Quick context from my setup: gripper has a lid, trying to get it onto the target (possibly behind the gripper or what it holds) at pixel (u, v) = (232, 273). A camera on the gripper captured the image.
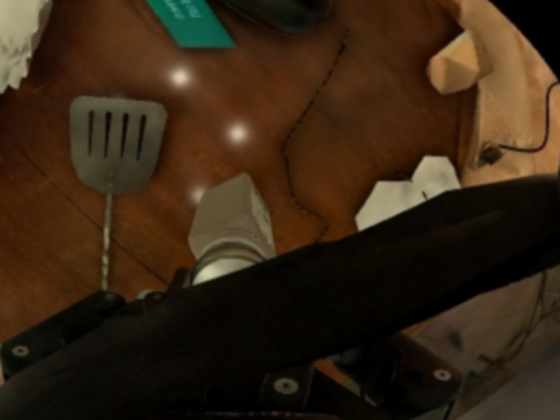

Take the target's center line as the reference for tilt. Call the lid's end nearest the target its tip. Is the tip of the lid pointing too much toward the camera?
No
